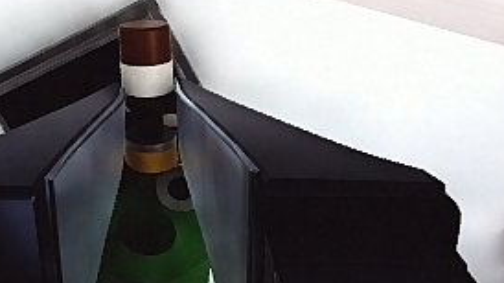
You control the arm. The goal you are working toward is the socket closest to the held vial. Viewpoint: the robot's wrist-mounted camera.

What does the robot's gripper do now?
Swing the held vial's tail end 8° to the right and 9° nearer to the camera, pivoting on its leading end. Shift the held vial 4.1 mm nearer to the camera. Then push it straight in.
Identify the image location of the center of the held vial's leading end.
(151, 160)
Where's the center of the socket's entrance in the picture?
(146, 229)
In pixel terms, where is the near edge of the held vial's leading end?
(149, 173)
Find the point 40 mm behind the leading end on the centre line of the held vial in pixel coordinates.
(144, 32)
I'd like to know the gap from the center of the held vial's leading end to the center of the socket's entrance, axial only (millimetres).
21.2 mm
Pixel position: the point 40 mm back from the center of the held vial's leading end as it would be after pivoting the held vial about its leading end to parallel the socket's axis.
(161, 38)
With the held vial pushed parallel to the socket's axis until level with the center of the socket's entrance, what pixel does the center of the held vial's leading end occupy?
(146, 219)
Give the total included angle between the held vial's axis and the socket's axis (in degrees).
12°
